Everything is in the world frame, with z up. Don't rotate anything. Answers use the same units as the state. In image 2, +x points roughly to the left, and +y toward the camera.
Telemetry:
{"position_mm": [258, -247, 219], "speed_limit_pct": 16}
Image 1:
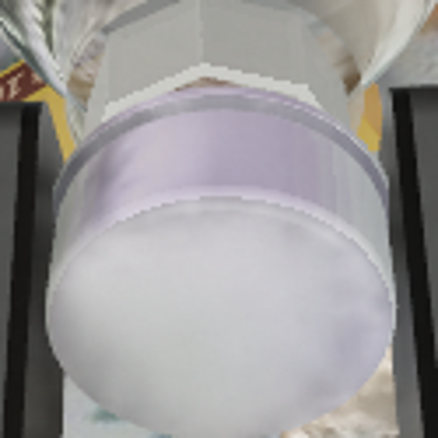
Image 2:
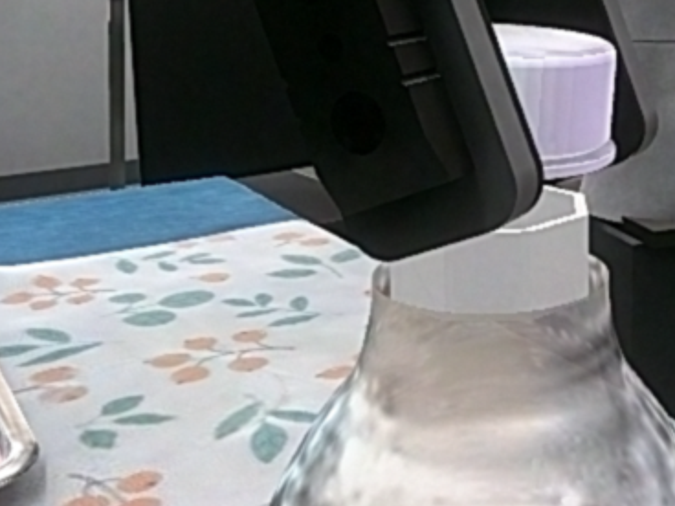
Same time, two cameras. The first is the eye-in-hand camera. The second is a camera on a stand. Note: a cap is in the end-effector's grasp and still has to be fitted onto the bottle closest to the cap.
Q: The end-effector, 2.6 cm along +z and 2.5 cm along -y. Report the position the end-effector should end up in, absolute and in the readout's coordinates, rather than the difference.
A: [258, -272, 245]
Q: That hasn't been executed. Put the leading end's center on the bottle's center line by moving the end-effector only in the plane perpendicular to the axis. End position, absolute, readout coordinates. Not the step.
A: [258, -247, 219]
